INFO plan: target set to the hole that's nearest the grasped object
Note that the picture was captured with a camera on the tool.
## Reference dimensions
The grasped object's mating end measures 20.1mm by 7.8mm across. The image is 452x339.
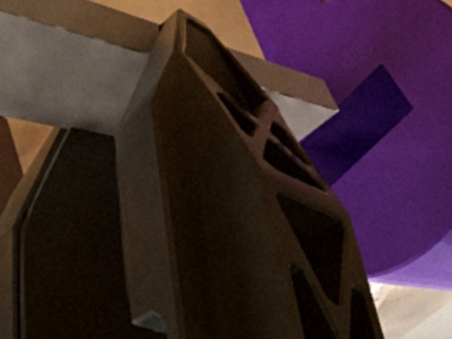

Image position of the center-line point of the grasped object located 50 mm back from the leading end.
[99, 70]
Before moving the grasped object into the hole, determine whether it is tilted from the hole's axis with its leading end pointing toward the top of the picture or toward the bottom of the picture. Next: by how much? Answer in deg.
Up, 1°
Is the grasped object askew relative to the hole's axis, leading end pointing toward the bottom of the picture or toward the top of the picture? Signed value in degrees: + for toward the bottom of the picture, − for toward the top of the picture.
-1
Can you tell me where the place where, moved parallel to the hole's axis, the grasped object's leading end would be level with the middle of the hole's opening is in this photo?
[327, 135]
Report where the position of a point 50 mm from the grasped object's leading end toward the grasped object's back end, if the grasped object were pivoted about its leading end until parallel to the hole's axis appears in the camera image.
[88, 58]
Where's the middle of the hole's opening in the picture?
[353, 127]
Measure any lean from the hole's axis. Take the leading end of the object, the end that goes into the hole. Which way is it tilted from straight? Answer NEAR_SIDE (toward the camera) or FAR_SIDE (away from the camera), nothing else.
FAR_SIDE
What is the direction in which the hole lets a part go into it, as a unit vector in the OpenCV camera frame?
[0.66, 0.19, 0.73]
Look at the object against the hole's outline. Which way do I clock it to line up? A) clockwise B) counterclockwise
B
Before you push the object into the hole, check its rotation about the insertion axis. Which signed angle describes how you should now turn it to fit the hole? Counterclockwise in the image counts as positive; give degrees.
+6°
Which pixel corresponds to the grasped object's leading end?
[294, 124]
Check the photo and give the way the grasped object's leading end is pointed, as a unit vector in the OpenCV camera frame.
[0.61, 0.15, 0.77]
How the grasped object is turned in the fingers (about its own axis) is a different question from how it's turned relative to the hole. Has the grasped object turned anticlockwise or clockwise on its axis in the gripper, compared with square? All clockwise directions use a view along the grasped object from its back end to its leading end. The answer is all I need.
Anticlockwise
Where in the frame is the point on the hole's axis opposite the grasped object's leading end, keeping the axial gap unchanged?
[321, 116]
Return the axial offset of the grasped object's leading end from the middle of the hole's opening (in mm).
11 mm
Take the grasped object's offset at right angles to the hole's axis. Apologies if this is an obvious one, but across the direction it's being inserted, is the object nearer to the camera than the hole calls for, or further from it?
further
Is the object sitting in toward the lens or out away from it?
out
